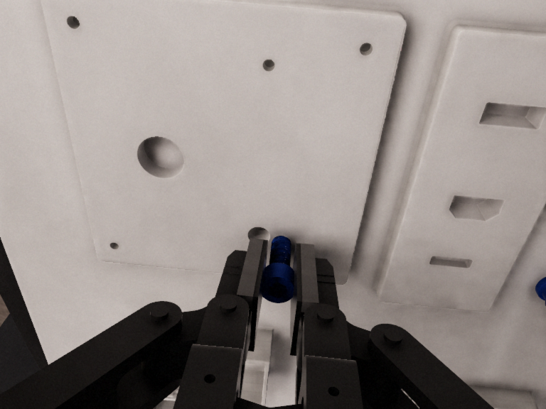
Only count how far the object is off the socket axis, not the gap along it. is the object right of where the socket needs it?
yes

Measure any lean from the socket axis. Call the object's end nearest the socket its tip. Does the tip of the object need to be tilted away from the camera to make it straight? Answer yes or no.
no

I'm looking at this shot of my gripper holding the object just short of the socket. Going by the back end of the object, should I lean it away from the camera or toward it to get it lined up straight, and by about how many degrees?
Away from the camera, 4°

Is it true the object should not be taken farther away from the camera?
Yes

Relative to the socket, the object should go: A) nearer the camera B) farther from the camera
A
